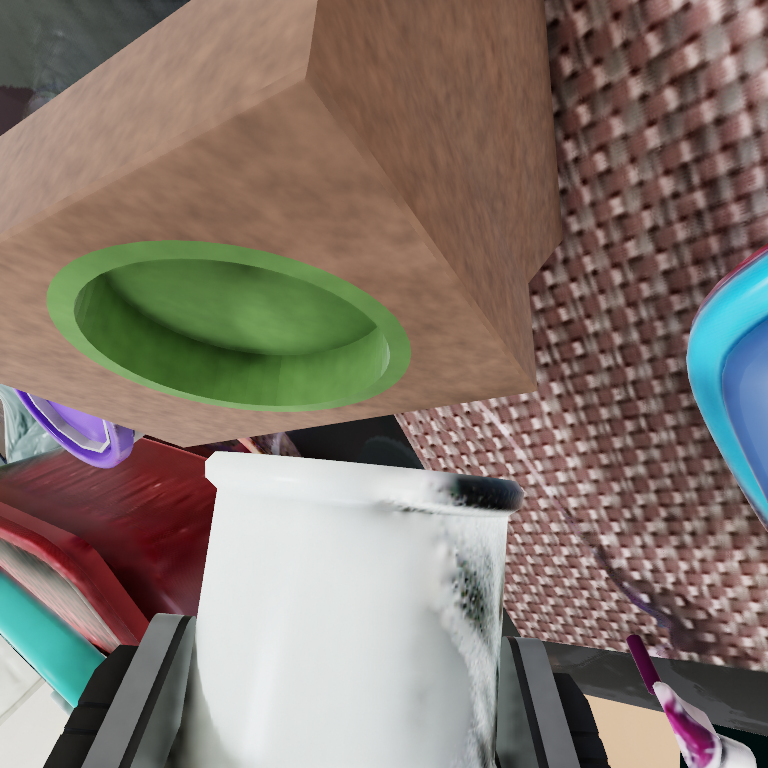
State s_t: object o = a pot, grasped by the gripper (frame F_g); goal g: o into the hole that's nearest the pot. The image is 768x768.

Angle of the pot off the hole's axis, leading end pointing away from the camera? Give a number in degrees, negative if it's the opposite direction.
-14
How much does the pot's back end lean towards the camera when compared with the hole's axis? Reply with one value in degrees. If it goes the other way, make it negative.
-14
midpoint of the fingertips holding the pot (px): (346, 662)
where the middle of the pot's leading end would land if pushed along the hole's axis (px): (372, 364)
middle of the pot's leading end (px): (366, 467)
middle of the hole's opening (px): (241, 351)
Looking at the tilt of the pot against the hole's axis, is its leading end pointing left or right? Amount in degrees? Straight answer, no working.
1 degree right
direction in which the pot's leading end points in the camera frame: [0.10, -0.98, 0.18]
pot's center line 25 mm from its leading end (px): (353, 591)
